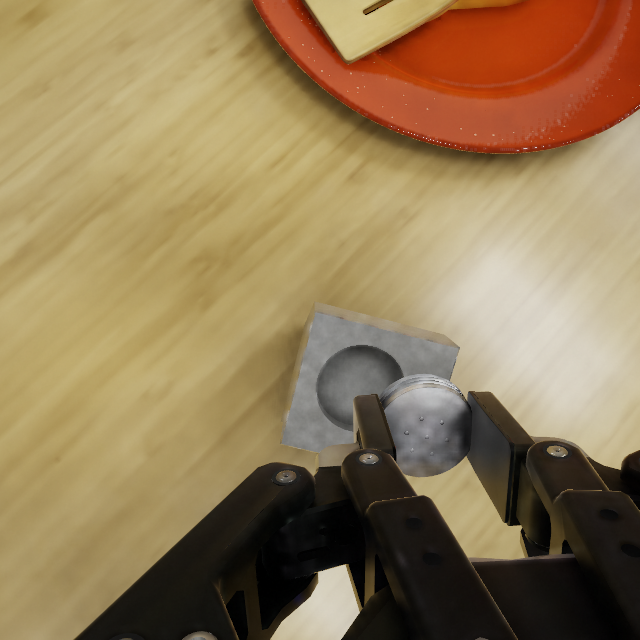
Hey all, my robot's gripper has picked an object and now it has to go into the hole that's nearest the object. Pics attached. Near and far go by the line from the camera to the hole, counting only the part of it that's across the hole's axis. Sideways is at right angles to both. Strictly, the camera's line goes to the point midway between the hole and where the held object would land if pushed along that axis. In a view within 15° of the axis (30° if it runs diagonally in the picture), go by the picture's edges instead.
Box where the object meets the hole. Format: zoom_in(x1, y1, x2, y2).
zoom_in(270, 250, 530, 510)
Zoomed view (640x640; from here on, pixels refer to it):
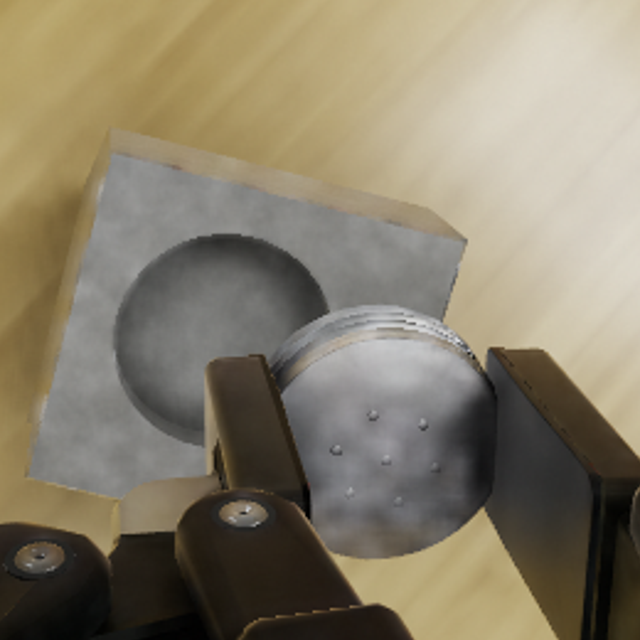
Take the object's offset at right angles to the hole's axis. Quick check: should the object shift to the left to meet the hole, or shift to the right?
It should shift to the left.
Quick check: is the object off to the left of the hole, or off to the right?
It's off to the right.
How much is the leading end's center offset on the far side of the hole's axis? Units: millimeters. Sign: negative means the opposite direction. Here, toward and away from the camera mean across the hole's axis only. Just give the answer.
6
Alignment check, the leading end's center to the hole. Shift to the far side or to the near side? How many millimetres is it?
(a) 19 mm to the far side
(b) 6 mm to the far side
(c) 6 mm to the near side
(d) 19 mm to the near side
c
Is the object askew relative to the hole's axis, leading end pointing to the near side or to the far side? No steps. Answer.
Near side
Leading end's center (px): [368, 417]
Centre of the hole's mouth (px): [223, 342]
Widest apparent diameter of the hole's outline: 222 px
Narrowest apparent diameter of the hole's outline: 212 px
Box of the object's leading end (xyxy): [247, 304, 489, 524]
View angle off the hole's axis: 17 degrees
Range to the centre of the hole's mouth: 20.5 cm
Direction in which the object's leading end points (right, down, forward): [-0.03, -0.30, 0.95]
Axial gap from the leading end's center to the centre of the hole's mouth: 31 mm
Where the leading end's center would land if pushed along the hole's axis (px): [328, 344]
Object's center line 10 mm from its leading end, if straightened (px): [385, 446]
